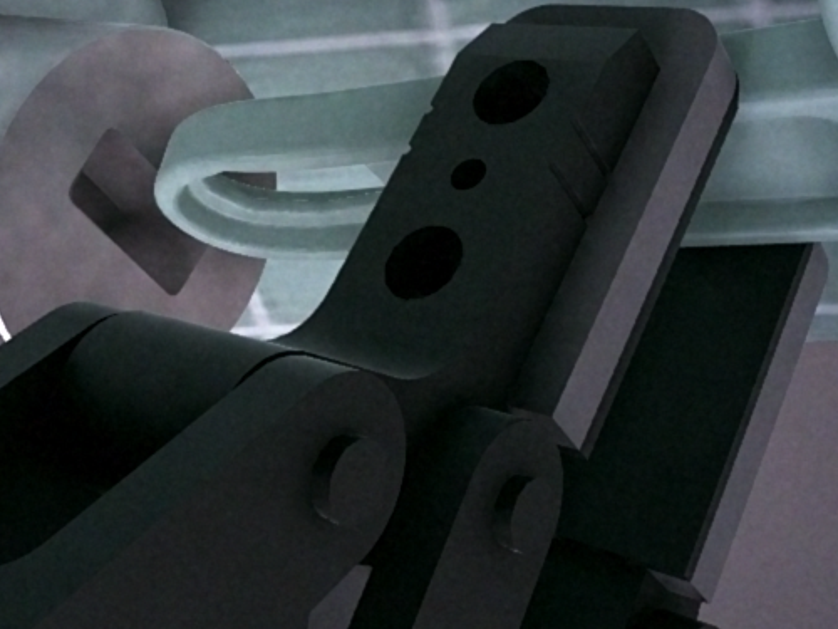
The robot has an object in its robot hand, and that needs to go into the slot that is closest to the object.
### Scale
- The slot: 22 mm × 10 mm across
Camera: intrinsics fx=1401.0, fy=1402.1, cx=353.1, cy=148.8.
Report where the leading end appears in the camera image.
(175, 191)
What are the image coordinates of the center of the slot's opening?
(143, 214)
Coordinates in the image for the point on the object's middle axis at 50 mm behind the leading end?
(568, 152)
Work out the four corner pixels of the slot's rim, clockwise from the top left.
(111, 122), (217, 233), (174, 300), (62, 193)
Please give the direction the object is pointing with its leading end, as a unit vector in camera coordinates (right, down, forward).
[-0.83, 0.09, 0.55]
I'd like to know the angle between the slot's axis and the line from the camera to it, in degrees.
40°
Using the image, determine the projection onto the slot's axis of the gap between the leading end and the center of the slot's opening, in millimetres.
3 mm
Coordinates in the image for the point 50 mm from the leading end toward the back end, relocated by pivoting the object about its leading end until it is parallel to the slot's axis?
(525, 260)
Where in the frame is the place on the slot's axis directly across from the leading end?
(161, 218)
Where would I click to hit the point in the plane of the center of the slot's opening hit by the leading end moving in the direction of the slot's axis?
(157, 187)
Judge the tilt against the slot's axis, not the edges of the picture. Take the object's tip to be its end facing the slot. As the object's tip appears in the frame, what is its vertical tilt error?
Tip tilted down
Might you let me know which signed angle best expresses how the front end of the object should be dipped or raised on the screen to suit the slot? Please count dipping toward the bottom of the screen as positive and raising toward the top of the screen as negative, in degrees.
-13°
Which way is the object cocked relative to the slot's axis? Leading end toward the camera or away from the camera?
Toward
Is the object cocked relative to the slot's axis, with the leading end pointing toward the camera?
Yes
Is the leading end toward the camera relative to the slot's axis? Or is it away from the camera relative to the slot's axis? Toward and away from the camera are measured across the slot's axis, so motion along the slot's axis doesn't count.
Away
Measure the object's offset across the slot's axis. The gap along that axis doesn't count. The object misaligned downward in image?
No
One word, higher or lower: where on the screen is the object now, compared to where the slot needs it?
higher
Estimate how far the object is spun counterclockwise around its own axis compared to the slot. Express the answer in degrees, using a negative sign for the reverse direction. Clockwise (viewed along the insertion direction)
2
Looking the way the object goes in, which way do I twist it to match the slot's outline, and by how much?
Clockwise, 2°
